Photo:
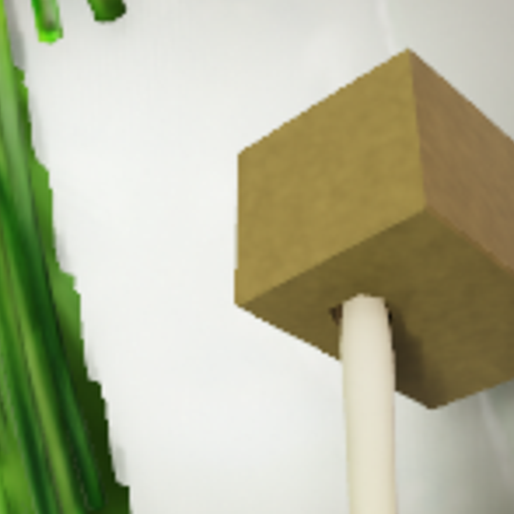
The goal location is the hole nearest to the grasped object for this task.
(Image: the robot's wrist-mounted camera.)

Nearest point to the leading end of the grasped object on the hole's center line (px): (361, 320)
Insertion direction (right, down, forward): [-0.03, -0.93, 0.37]
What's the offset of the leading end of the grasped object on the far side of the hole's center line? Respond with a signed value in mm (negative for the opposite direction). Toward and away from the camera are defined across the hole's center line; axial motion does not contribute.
-5.5
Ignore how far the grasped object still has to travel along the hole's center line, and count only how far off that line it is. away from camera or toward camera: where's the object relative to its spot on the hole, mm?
toward camera, 5.5 mm
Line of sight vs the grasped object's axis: 57°
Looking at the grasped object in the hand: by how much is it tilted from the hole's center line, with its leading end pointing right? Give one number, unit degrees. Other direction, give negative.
1
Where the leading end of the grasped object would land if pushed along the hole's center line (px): (364, 292)
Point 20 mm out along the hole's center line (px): (367, 447)
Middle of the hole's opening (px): (361, 314)
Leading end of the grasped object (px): (364, 299)
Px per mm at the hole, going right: 7.3
